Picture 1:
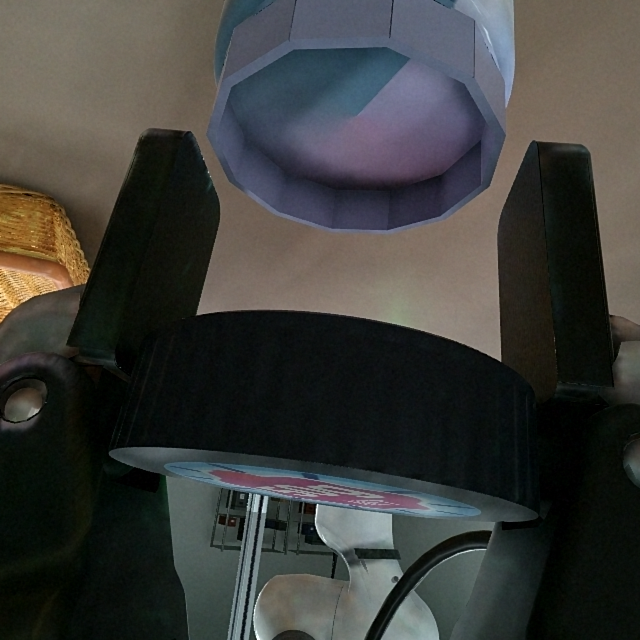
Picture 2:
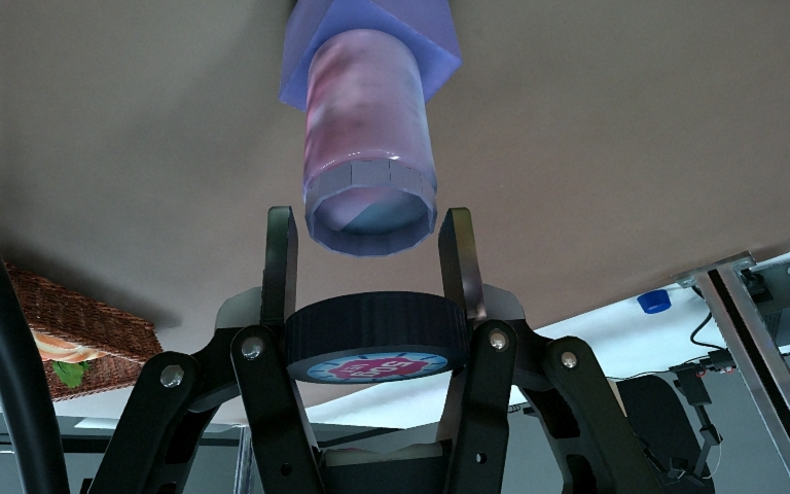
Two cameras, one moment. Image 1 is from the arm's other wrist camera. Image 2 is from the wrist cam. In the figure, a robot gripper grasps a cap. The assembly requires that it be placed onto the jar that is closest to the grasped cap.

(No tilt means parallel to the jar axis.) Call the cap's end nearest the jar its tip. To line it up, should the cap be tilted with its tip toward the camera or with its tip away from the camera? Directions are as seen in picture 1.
Tilt it 4.3° with its tip toward the camera.
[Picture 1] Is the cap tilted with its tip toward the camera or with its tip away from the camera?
It's tilted 4.3° with its tip away from the camera.
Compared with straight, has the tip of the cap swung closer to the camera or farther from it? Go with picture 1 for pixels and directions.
farther
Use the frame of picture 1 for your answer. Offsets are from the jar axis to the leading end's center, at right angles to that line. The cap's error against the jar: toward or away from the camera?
Away
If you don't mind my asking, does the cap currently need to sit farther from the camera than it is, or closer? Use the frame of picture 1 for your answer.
closer
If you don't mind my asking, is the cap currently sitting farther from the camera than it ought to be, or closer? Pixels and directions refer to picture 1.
farther
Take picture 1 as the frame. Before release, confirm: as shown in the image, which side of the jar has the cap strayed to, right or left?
Right
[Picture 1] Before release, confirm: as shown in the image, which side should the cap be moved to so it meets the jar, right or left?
Left
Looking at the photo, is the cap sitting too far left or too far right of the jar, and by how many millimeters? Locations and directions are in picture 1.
Too far right, 0.7 mm
